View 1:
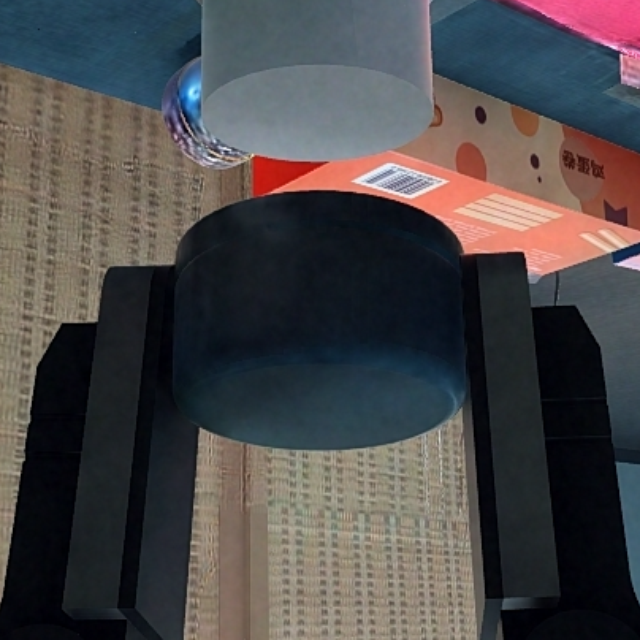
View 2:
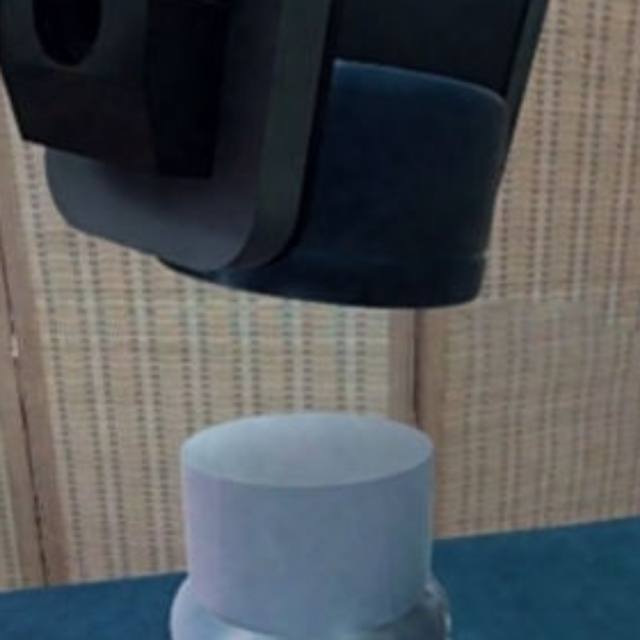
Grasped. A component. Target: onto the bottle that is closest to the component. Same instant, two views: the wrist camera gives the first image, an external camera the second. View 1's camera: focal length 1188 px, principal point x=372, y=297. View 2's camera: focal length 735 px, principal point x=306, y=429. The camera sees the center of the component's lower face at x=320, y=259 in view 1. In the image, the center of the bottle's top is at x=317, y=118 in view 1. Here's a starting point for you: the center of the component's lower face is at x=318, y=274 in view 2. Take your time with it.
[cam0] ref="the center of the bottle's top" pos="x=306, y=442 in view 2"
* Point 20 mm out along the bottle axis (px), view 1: x=320, y=283
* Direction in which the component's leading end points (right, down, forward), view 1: [-0.02, -0.91, 0.42]
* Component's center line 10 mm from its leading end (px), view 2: x=330, y=168
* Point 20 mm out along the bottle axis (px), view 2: x=304, y=250
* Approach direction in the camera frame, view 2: [0.01, 0.96, 0.27]
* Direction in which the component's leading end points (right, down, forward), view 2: [-0.12, 0.93, 0.35]
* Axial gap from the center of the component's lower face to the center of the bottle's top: 17.8 mm
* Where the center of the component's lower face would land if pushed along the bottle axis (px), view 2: x=319, y=445
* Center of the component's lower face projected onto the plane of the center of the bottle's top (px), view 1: x=318, y=112
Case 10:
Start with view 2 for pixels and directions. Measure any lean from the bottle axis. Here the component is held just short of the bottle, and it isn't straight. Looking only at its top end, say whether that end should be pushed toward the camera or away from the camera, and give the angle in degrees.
Away from the camera, 5°
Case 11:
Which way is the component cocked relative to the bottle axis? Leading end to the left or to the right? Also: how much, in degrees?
Left, 7 degrees
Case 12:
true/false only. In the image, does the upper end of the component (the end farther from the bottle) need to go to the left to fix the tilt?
true
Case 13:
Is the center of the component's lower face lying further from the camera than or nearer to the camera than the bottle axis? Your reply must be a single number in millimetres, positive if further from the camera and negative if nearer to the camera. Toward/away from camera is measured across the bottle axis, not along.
-1.2
